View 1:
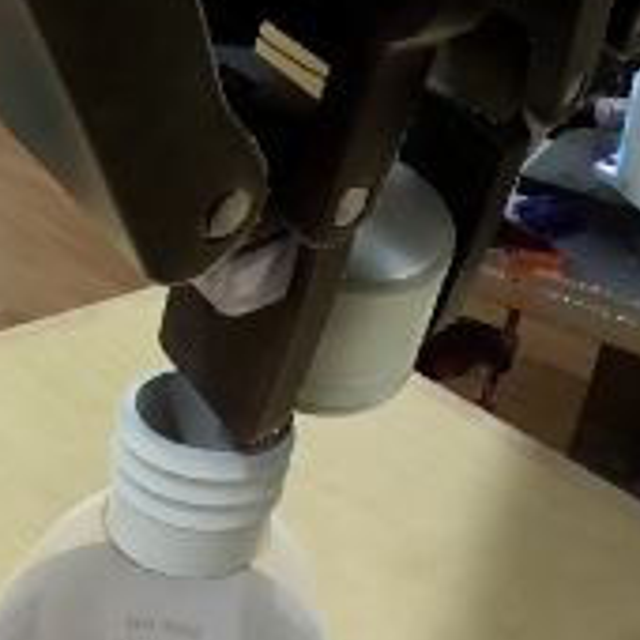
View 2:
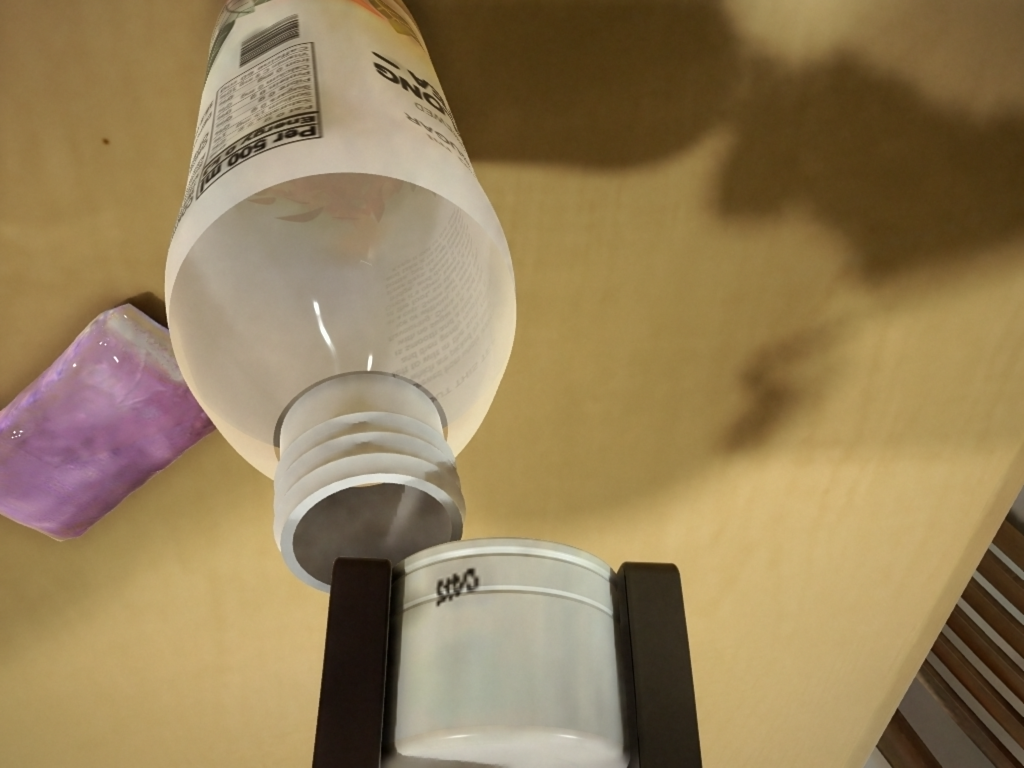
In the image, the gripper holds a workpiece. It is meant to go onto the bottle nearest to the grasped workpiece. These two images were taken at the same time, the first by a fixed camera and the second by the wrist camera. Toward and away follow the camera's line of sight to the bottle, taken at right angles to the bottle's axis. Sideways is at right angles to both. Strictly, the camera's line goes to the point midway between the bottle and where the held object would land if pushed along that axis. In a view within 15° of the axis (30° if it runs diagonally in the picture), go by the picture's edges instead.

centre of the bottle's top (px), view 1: (209, 407)
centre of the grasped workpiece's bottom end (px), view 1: (312, 332)
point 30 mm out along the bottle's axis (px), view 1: (237, 208)
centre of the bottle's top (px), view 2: (373, 539)
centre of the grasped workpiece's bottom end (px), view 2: (501, 590)
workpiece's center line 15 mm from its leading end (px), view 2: (502, 702)
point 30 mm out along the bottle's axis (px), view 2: (396, 742)
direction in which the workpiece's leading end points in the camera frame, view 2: [-0.01, -0.79, 0.61]
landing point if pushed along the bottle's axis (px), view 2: (489, 540)
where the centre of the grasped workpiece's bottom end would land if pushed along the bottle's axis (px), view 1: (301, 385)

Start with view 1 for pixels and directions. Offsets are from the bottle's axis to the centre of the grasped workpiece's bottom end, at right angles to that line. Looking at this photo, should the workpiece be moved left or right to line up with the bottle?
It should be moved left.

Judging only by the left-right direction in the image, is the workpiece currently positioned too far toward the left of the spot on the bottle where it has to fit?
No

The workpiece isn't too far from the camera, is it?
Yes, it is.

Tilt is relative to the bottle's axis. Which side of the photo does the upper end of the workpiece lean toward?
The right.

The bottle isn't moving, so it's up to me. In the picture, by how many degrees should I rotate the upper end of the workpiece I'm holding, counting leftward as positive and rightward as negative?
4°

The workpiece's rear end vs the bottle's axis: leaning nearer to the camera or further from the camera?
nearer

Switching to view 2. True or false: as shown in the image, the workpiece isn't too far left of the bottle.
True

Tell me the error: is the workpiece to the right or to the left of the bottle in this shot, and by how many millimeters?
To the right, 16 millimeters
